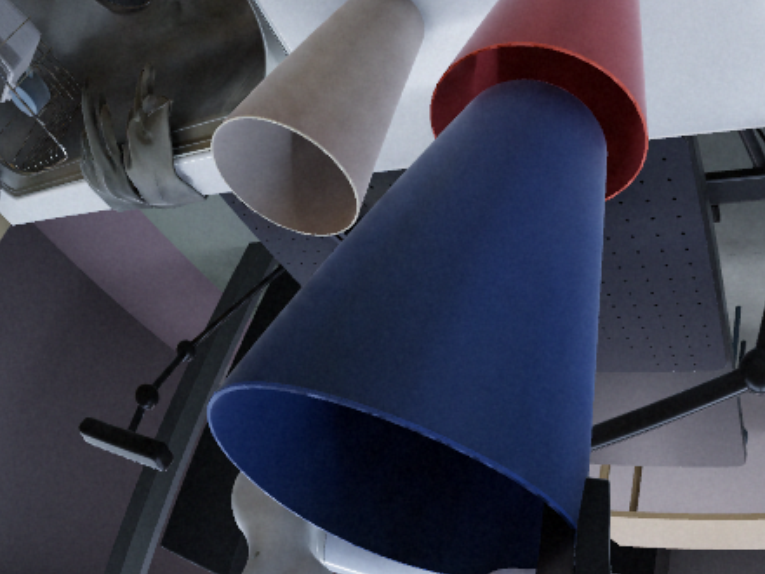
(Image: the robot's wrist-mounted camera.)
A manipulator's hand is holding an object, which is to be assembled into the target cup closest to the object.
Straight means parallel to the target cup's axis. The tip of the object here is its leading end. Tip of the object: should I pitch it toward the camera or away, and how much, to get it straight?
Toward, 11°

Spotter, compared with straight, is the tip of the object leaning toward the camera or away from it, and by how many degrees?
Away from the camera, 11°

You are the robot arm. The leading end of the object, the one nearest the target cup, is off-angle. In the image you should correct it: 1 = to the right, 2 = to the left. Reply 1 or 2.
2
